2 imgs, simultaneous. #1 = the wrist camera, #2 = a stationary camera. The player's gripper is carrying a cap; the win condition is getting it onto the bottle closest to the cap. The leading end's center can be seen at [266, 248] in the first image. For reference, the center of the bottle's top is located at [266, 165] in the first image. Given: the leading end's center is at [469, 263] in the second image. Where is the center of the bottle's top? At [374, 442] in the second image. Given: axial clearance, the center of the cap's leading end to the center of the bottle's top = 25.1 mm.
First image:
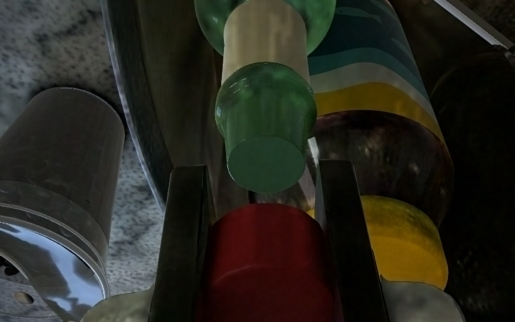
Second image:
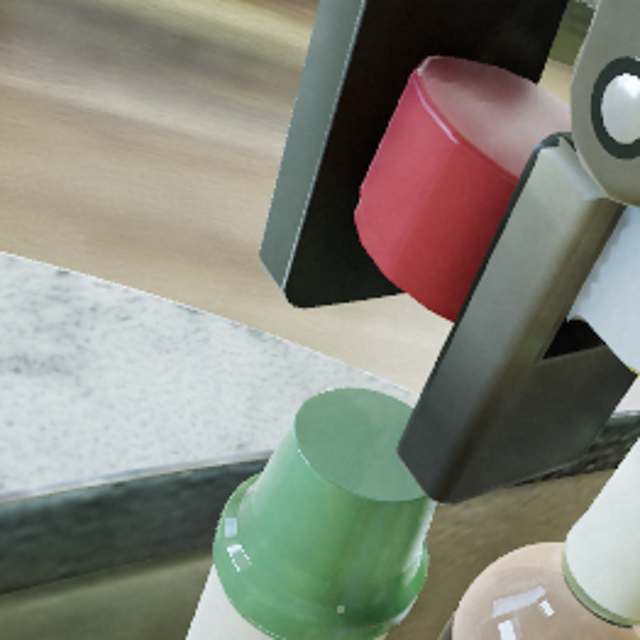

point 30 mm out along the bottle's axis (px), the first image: [266, 276]
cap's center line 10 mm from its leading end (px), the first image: [267, 291]
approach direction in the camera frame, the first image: [0.01, -0.67, 0.75]
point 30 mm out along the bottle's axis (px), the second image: [473, 222]
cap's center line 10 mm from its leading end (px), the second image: [517, 178]
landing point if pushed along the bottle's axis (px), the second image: [388, 439]
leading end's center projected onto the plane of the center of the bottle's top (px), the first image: [266, 159]
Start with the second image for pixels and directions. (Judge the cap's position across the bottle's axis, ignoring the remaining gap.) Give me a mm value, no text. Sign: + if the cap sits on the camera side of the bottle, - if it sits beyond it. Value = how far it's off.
-1
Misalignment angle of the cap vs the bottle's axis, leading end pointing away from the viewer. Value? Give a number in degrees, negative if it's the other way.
-2
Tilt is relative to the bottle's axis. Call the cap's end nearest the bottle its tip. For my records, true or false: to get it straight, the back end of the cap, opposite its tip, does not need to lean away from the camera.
True
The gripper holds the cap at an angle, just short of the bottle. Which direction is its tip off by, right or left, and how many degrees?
Left, 4 degrees
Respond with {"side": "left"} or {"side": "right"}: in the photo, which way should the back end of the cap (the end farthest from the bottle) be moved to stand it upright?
{"side": "left"}
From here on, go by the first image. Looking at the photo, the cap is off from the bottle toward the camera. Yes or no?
Yes
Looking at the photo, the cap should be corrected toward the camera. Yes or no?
No
